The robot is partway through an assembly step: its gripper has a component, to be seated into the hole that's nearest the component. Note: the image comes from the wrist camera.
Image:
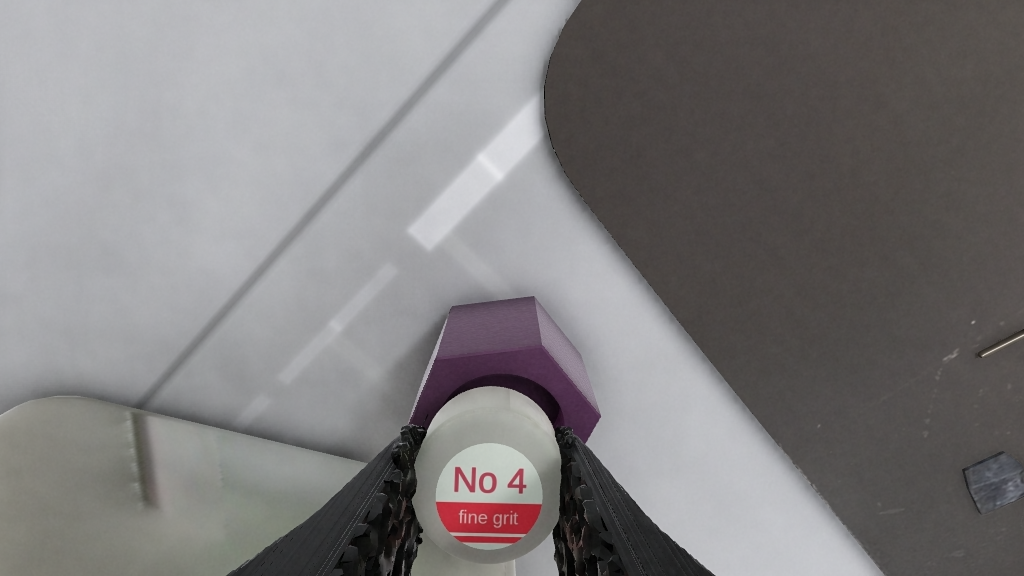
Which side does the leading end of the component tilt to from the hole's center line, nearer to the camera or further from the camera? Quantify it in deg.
19° further
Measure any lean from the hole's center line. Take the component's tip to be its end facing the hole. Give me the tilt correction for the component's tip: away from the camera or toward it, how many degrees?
Toward the camera, 19°
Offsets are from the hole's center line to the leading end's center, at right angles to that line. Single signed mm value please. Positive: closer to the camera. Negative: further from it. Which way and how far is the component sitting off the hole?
2.8
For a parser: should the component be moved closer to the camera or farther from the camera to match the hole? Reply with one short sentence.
It should be moved farther from the camera.
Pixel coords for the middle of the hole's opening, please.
[501, 429]
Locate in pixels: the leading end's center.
[490, 452]
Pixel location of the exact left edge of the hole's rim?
[437, 427]
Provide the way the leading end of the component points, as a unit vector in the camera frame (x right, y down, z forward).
[-0.02, -0.01, 1.00]
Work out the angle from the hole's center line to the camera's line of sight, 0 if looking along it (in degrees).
37
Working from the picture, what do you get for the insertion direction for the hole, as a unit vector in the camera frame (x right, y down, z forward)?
[-0.01, -0.34, 0.94]
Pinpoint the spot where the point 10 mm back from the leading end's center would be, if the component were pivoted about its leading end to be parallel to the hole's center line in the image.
[489, 486]
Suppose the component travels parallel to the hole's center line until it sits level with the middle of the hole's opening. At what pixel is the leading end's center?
[492, 420]
